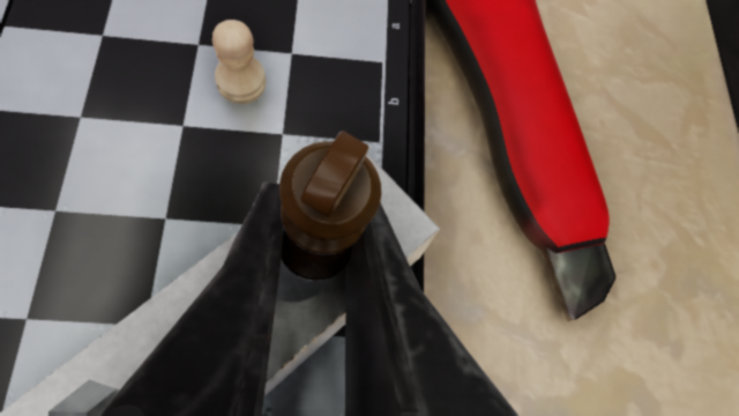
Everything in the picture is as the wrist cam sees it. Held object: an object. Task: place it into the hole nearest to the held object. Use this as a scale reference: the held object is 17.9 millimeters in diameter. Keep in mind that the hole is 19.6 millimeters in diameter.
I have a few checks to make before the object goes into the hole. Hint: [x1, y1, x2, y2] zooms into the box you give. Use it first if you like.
[150, 30, 440, 320]
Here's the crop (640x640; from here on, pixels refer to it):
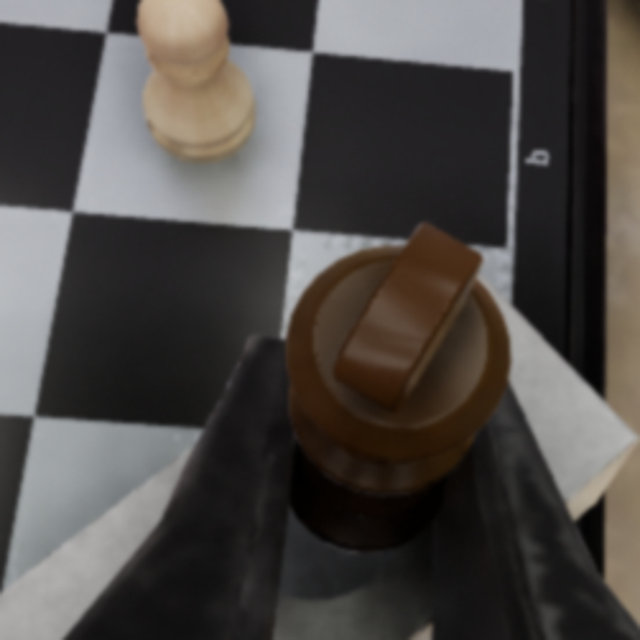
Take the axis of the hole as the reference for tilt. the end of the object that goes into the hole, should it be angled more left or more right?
right
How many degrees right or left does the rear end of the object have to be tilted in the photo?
3° left.
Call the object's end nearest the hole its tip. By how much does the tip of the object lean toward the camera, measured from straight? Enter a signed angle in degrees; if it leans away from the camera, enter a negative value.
-5°
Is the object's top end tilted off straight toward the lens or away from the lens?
Toward the lens, 5 degrees.
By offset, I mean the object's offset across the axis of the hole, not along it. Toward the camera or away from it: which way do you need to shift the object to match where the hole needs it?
Toward
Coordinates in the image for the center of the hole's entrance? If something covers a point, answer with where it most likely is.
(316, 512)
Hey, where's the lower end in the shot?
(364, 475)
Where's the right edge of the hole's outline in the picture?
(406, 507)
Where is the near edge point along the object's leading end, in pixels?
(367, 555)
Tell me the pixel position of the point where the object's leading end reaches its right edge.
(444, 473)
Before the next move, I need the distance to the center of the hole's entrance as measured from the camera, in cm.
13.5 cm
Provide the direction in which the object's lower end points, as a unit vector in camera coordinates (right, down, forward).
[-0.15, 0.28, 0.95]
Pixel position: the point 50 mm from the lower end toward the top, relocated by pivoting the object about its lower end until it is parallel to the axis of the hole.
(371, 270)
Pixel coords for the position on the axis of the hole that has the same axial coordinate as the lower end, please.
(316, 504)
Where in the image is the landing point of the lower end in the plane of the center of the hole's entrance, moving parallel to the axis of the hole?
(364, 484)
